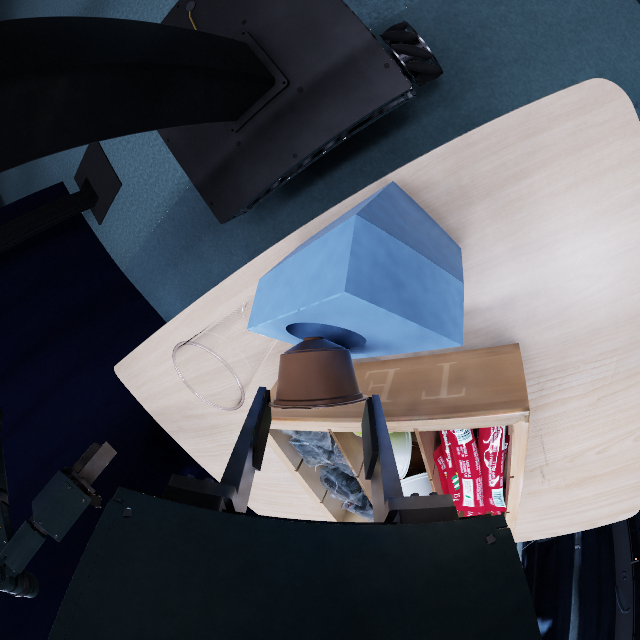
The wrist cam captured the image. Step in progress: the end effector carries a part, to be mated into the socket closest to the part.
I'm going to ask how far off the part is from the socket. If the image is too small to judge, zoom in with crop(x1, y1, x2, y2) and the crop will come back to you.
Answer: crop(230, 260, 420, 450)
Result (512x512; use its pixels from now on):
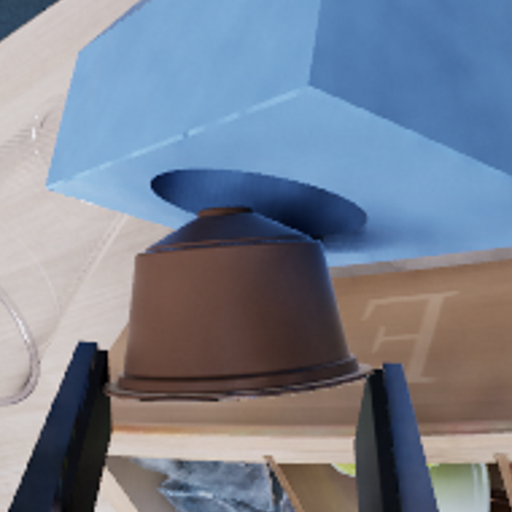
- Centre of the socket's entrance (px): (258, 205)
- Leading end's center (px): (225, 208)
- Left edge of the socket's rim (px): (149, 185)
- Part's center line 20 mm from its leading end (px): (232, 307)
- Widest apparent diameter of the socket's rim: 219 px
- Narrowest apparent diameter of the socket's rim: 56 px
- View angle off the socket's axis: 76°
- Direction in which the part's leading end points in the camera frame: [-0.08, -0.99, 0.14]
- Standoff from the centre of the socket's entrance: 1.7 mm
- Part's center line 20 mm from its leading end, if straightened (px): (208, 305)
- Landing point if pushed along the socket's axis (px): (226, 200)
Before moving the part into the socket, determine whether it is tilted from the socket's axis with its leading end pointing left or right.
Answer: Left
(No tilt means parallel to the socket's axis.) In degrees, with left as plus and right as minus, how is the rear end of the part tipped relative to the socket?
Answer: -14°
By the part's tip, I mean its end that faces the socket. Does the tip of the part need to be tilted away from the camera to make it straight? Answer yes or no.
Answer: yes
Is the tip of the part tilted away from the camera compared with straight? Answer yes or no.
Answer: no
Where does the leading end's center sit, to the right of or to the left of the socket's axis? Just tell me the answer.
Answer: Left
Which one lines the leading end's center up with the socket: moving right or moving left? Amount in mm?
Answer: 6.4 mm right
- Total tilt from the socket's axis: 17°
